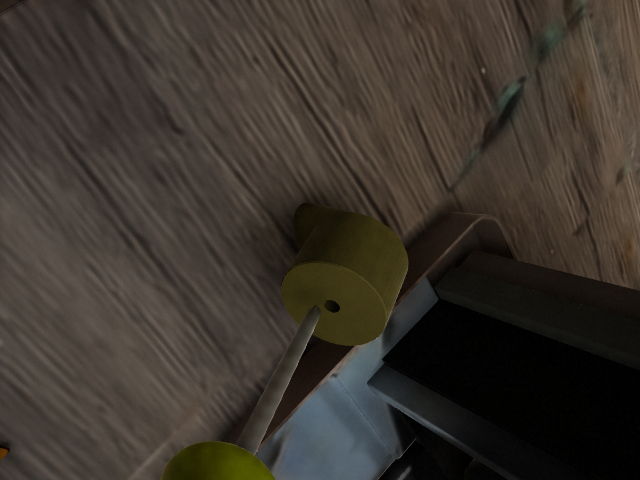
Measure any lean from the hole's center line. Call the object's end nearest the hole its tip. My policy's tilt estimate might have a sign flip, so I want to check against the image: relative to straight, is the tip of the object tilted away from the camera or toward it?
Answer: The tip is tilted away from the camera.

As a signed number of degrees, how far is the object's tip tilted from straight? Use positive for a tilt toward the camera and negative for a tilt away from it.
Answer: -26°

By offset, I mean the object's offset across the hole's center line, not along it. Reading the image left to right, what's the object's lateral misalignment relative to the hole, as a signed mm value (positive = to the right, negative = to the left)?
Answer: -4.7 mm

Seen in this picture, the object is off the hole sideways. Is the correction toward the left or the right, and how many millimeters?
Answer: Toward the right, 4.7 mm
